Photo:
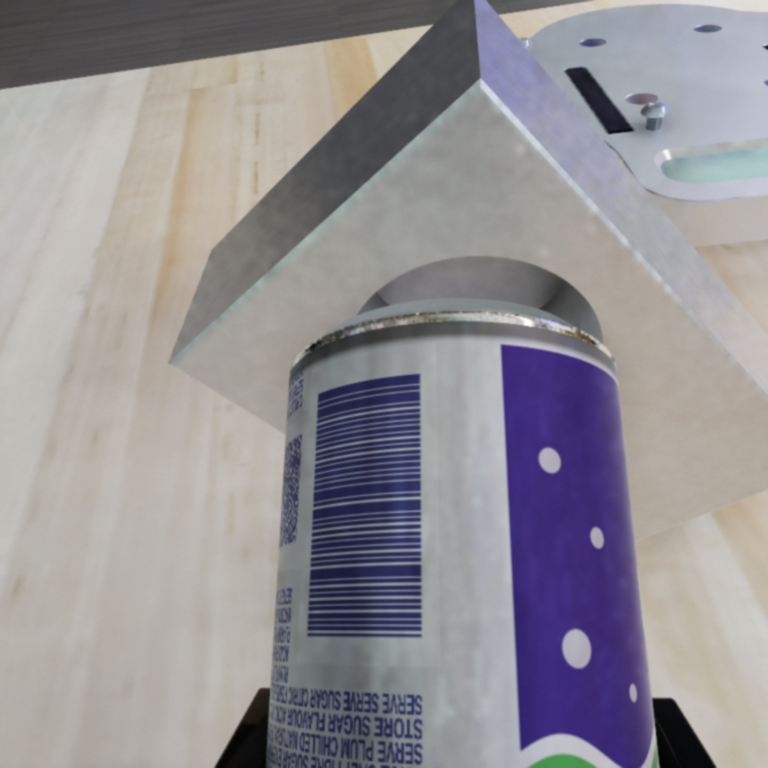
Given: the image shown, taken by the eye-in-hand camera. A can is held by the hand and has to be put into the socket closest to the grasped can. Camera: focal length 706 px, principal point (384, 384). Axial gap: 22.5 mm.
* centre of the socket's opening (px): (472, 359)
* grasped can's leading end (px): (449, 354)
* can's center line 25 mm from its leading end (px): (452, 502)
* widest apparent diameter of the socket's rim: 256 px
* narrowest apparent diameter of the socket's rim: 183 px
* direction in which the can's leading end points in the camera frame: [0.01, -0.94, 0.34]
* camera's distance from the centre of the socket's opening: 15.2 cm
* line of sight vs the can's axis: 68 degrees
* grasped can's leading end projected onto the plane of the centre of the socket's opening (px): (449, 273)
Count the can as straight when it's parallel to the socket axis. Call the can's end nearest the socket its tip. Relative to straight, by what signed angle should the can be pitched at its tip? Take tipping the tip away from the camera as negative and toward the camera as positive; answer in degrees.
-24°
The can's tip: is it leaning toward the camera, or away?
toward
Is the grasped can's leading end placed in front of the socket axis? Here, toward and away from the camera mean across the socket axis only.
yes
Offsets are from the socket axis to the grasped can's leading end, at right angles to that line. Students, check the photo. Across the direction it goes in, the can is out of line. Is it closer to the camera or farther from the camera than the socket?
Closer
